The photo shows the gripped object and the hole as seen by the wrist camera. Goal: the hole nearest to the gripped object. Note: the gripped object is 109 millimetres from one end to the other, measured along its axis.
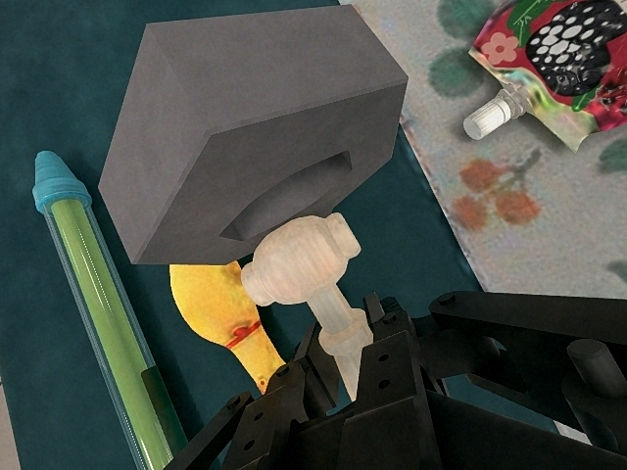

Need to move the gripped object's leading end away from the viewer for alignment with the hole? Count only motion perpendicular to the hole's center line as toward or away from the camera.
No

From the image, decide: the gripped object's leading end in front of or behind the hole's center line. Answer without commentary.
Behind

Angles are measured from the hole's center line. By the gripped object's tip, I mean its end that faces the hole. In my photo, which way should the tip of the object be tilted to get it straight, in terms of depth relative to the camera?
Away from the camera

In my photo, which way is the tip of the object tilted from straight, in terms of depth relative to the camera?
Toward the camera

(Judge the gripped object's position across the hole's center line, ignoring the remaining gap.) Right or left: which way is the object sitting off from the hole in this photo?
left

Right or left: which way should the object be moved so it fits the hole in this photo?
right
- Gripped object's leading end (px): [280, 227]
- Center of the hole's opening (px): [289, 200]
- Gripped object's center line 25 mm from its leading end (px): [312, 278]
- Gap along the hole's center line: 3 mm
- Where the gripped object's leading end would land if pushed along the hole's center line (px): [276, 221]
